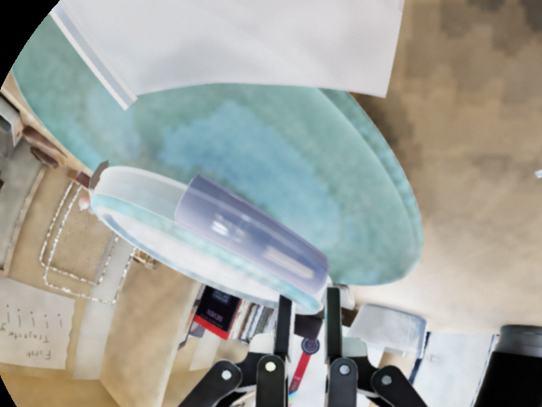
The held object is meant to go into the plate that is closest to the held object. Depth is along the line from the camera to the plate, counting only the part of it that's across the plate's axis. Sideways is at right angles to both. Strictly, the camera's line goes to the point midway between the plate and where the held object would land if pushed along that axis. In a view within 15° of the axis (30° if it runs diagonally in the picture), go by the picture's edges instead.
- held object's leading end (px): [209, 243]
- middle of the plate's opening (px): [180, 204]
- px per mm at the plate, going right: 1.5
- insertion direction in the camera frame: [0.35, -0.89, 0.29]
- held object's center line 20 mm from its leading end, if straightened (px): [197, 270]
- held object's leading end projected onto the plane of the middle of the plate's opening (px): [217, 226]
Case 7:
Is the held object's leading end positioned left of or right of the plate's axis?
right
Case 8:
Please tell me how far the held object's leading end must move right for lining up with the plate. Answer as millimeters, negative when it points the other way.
-29
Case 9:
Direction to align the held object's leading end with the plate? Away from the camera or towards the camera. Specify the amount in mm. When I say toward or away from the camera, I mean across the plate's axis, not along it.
Hard to tell from this view: somewhere between 18 mm towards and 4 mm towards. A closer look or another angle would help.
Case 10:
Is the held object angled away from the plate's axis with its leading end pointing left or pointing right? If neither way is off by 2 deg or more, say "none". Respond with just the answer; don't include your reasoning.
none
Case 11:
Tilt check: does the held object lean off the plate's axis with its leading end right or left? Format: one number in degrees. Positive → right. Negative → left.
1
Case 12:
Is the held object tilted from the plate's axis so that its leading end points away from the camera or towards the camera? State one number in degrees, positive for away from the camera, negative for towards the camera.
8
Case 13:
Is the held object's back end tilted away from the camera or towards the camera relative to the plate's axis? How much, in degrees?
towards, 8 deg
